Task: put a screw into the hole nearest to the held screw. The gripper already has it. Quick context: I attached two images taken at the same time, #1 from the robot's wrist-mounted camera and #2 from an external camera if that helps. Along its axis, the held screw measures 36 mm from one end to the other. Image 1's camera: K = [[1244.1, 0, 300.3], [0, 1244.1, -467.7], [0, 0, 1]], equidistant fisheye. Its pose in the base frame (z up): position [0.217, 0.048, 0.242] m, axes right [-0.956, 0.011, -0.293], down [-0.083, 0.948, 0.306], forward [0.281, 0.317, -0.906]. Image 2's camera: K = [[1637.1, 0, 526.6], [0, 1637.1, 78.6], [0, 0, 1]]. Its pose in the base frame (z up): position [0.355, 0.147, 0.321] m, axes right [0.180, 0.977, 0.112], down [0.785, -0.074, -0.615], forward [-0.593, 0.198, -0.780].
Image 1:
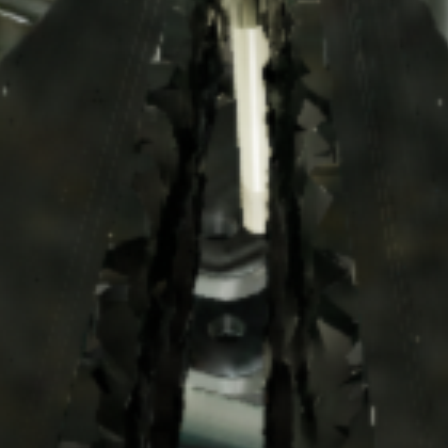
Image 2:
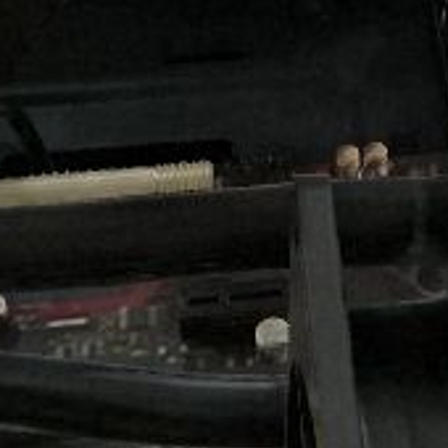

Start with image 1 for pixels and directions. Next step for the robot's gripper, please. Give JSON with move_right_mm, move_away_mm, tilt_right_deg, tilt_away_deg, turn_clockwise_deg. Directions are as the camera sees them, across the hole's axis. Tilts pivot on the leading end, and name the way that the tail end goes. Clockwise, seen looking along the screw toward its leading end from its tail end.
{"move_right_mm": -4.5, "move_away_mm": 7.3, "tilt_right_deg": 0, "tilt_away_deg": 0, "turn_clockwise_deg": 0}
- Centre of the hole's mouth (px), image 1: [217, 226]
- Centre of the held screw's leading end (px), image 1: [261, 223]
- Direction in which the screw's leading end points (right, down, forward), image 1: [0.02, 0.95, 0.32]
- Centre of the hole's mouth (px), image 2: [296, 241]
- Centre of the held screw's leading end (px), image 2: [213, 174]
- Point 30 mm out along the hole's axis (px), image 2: [28, 266]
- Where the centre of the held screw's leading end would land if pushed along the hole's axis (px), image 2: [291, 168]
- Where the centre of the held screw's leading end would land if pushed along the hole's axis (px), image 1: [263, 275]
